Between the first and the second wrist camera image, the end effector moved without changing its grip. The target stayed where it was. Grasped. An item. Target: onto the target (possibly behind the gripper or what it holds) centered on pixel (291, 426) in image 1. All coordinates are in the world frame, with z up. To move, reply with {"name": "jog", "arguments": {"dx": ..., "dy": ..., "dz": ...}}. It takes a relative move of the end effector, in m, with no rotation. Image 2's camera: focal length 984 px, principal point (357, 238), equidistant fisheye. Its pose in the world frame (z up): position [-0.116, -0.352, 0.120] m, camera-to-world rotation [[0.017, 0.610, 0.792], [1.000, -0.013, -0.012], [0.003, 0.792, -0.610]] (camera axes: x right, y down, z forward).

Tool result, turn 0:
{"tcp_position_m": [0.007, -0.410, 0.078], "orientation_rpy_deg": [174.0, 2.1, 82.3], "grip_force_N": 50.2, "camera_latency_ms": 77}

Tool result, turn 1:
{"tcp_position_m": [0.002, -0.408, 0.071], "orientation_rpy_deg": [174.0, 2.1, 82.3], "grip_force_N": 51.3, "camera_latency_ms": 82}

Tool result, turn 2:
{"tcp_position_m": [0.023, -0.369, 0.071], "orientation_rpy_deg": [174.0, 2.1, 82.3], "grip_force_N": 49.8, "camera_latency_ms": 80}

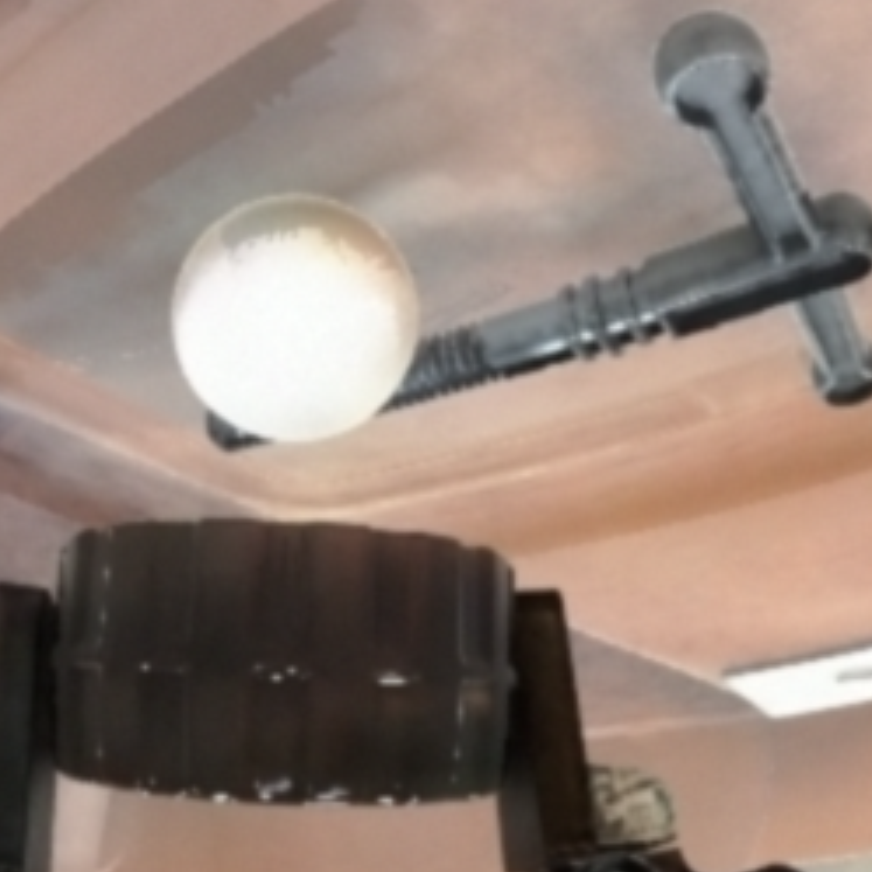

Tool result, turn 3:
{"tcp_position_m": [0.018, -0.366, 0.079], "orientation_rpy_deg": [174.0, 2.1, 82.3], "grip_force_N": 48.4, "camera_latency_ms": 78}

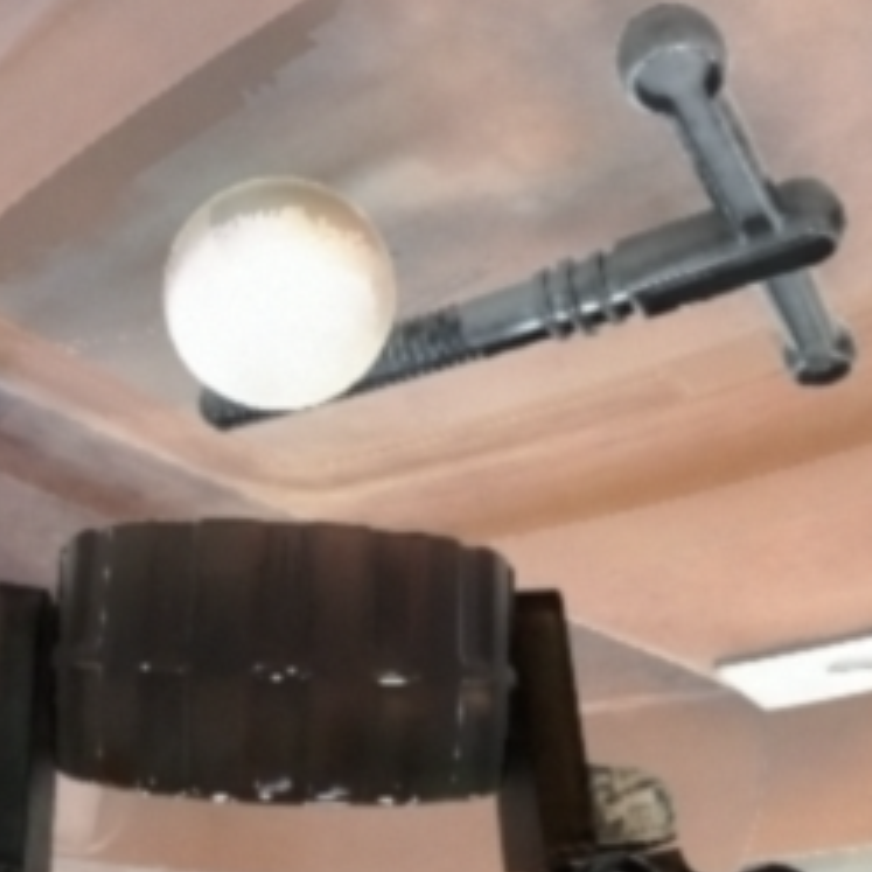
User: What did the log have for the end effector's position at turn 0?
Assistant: [0.007, -0.410, 0.078]
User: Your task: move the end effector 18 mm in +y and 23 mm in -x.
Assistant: {"name": "jog", "arguments": {"dx": -0.023, "dy": 0.018, "dz": 0.000}}
